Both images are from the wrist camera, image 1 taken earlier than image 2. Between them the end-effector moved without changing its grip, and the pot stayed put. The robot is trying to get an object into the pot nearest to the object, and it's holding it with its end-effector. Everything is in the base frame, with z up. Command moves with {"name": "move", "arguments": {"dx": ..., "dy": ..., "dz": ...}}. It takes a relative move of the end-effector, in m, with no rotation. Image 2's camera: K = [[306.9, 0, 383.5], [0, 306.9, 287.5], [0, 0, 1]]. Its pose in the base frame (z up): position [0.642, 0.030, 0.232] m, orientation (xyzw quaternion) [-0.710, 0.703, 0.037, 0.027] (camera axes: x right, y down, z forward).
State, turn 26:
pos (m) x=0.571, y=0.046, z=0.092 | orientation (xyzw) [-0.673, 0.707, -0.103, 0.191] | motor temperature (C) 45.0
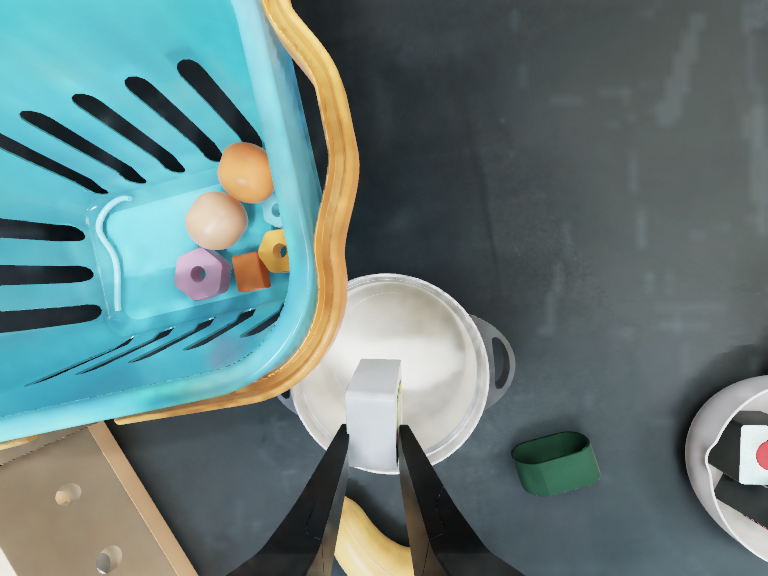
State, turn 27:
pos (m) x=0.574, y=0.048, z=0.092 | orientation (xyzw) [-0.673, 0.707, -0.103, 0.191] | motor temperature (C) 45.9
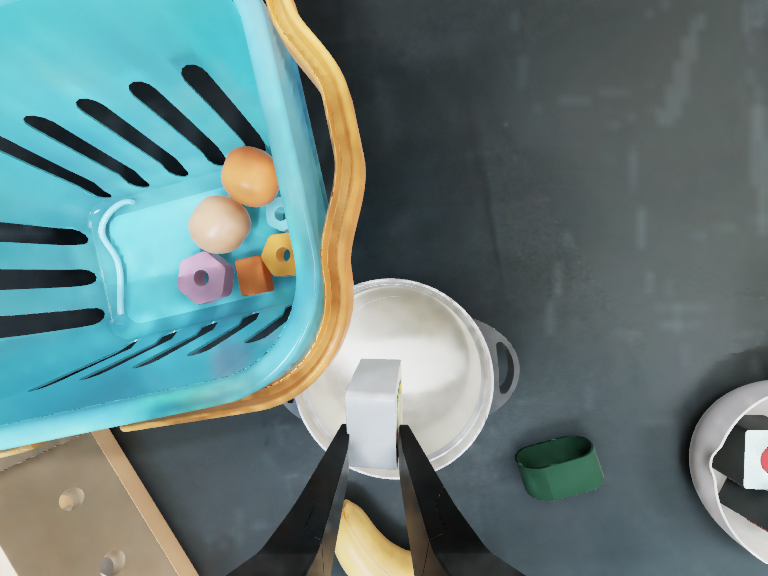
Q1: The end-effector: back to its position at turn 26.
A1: {"name": "move", "arguments": {"dx": -0.003, "dy": -0.002, "dz": 0.000}}
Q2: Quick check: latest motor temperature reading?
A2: 45.9 C
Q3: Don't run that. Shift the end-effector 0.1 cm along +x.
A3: {"name": "move", "arguments": {"dx": 0.001, "dy": 0.000, "dz": 0.000}}
